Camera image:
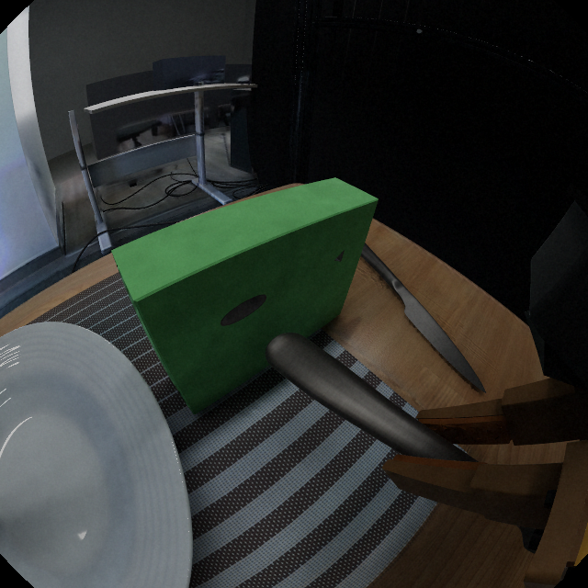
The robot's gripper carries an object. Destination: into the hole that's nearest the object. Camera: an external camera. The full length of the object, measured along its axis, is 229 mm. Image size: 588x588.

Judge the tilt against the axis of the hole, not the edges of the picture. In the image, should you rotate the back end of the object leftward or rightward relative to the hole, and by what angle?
Leftward, 6°
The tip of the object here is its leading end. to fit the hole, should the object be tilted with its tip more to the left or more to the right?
right
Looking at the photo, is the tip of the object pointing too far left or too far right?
It's pointing too far left.
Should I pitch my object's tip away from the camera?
No.
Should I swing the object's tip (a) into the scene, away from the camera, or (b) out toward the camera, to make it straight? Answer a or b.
b
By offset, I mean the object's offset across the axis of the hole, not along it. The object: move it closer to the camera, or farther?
Closer
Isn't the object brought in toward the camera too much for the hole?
No
